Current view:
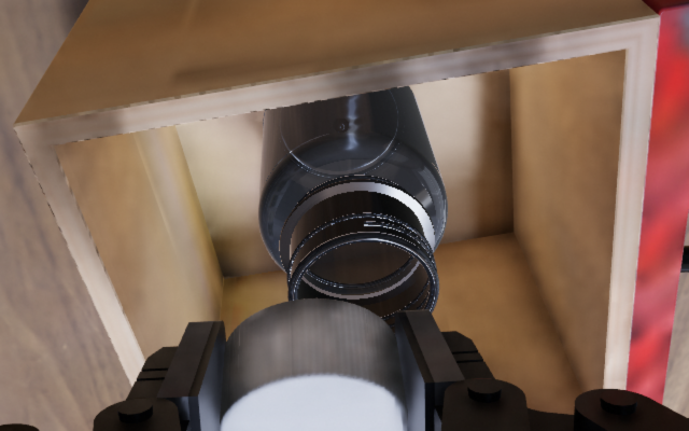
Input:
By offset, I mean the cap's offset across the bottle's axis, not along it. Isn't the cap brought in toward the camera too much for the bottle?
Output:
No

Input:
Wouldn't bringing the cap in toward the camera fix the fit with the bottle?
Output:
Yes

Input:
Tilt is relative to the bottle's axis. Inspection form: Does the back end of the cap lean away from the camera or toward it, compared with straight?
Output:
The back end leans 6° away from the camera.

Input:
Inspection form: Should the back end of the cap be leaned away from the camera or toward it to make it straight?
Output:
The back end should be leaned 6° toward the camera.

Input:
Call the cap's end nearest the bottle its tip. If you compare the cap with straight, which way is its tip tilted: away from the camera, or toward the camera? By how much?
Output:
Toward the camera, 6 degrees

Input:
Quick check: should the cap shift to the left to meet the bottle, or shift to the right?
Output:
It should shift to the right.

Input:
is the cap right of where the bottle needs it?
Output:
no

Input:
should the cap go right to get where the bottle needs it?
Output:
yes
